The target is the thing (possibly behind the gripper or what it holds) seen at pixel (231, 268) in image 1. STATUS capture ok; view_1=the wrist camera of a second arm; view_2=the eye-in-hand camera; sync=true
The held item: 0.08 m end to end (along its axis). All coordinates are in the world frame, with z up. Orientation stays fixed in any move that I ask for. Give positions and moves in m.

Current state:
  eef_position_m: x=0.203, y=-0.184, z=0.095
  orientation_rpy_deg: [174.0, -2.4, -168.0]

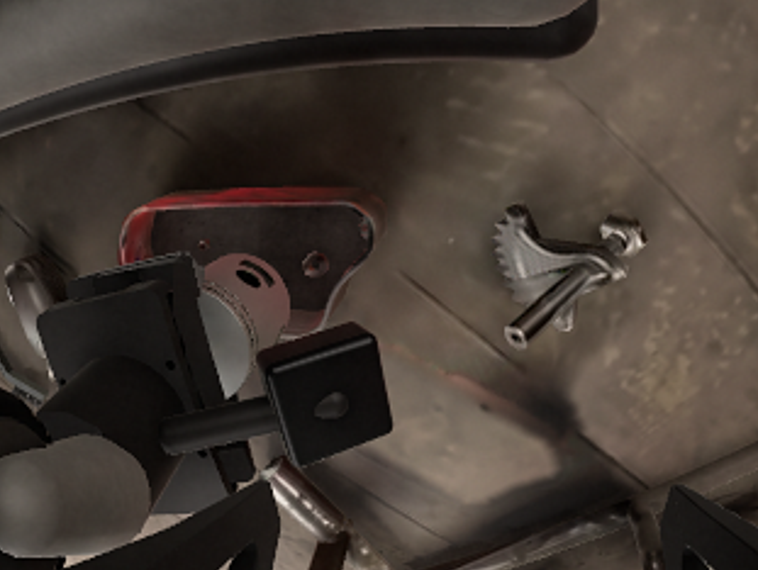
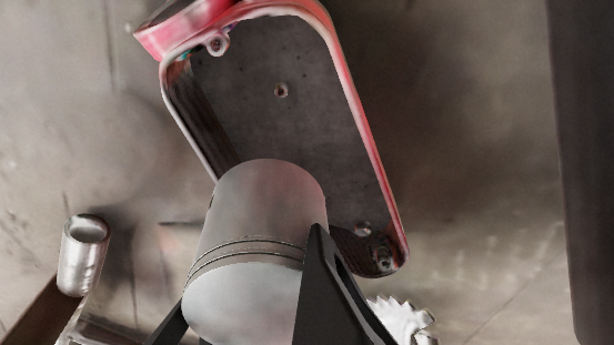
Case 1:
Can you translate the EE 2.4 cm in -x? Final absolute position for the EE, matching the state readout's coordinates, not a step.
x=0.179, y=-0.184, z=0.095
